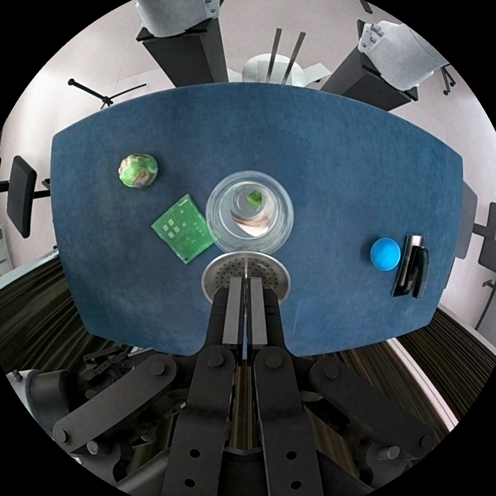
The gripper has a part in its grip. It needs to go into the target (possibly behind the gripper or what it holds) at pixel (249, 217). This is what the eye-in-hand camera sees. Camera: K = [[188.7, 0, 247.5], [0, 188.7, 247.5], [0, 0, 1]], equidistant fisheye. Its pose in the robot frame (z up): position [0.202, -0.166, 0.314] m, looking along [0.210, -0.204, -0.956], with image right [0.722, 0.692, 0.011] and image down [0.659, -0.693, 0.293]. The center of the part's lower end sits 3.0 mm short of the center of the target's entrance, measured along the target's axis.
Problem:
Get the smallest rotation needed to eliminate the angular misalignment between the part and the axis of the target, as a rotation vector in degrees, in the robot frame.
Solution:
[-11, -9, 0]
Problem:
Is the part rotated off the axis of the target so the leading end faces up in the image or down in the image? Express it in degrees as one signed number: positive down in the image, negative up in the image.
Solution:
-14
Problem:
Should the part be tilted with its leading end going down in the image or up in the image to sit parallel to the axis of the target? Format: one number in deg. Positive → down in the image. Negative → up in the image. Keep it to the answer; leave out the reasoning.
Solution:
14
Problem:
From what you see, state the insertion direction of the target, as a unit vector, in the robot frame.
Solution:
[0.00, 0.00, -1.00]
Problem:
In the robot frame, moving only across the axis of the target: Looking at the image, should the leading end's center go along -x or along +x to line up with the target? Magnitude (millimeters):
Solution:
16.6 mm -x
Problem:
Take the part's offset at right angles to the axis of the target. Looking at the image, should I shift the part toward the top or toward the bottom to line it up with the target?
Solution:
Shift it toward the top of the image.
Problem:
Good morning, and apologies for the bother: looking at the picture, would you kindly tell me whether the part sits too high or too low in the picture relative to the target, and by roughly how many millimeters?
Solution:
Too low, by 25.9 mm
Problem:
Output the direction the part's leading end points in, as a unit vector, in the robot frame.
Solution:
[-0.15, 0.19, -0.97]
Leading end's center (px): (246, 259)
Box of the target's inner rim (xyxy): [209, 177, 289, 255]
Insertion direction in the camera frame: [-0.01, -0.29, 0.96]
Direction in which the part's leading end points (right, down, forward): [0.01, -0.52, 0.85]
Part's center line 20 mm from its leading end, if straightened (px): (247, 272)
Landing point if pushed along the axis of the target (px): (246, 257)
